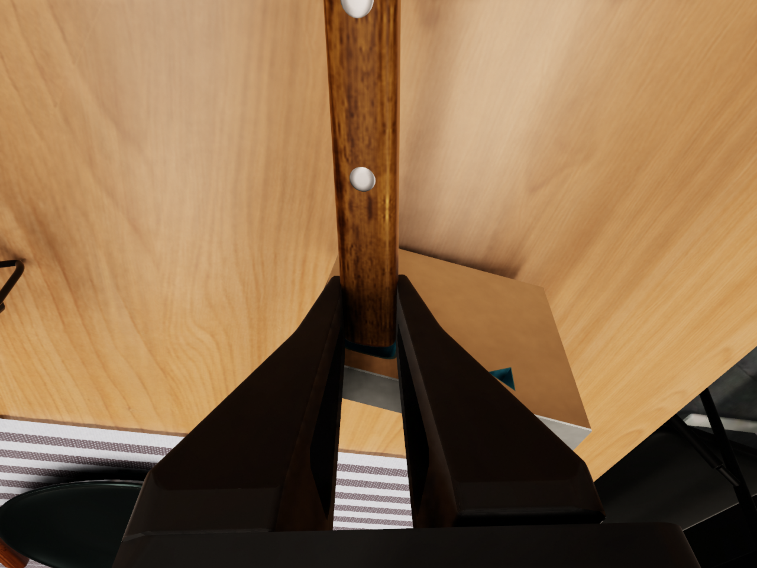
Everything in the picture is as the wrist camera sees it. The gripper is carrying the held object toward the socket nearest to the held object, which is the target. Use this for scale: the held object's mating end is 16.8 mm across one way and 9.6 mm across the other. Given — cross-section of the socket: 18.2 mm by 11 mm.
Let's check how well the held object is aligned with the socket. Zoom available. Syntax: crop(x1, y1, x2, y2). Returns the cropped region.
crop(260, 200, 490, 430)
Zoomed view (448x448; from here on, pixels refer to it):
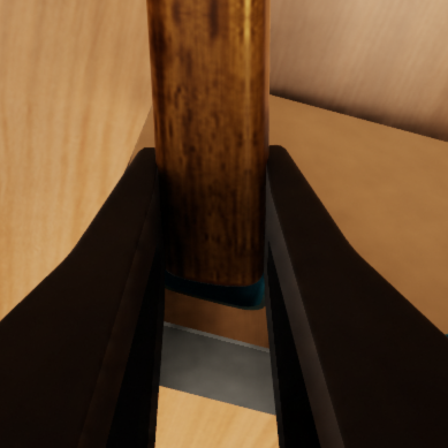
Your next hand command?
Tilt the held object's back end 13 degrees to the right and 3 degrees further from the camera, pivoting on its leading end. Roll it 3 degrees anticlockwise, as seen from its back end. Shift the held object 1.7 mm further from the camera. Then push it straight in.
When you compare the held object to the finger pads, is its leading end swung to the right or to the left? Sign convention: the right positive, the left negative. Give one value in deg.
0
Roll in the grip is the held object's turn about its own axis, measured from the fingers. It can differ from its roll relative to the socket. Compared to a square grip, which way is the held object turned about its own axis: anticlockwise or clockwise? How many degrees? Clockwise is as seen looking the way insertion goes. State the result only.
Clockwise, 12 degrees
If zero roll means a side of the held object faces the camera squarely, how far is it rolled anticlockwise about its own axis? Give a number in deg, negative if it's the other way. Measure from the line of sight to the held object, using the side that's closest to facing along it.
-13
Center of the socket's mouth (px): (212, 274)
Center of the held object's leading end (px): (215, 271)
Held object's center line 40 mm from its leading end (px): (210, 63)
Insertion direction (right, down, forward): [-0.22, 0.77, 0.60]
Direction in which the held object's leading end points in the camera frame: [0.01, 0.78, 0.62]
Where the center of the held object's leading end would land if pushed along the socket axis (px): (212, 282)
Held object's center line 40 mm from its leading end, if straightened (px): (277, 68)
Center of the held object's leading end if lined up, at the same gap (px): (216, 263)
